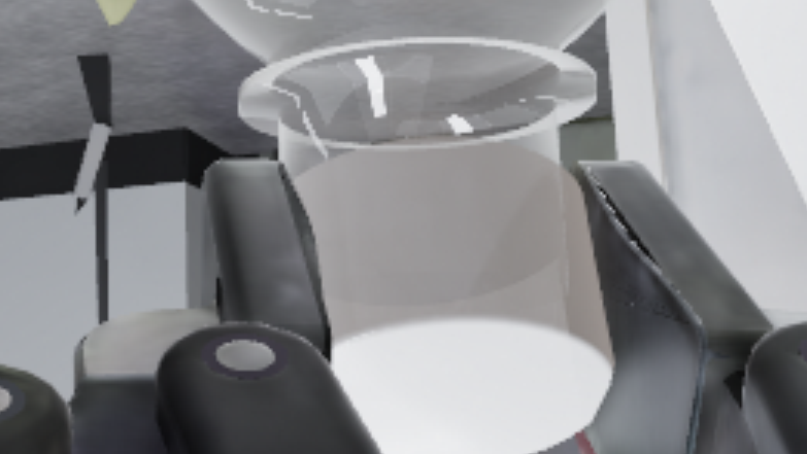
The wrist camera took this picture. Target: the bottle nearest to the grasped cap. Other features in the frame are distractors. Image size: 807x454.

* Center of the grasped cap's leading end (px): (420, 227)
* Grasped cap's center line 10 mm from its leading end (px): (433, 323)
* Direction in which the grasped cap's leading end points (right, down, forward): [0.00, -0.81, 0.59]
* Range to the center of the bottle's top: 17.8 cm
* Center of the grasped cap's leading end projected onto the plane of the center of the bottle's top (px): (415, 109)
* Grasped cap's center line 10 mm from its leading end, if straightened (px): (426, 335)

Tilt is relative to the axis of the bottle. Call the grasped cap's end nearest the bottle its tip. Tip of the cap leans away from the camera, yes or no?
Yes

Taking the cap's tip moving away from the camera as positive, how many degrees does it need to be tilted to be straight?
-19°

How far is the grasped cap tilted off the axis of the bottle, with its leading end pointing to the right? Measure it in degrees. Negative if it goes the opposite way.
-4

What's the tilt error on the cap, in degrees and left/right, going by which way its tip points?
4° left
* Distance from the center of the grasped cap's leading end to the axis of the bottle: 0.05 cm
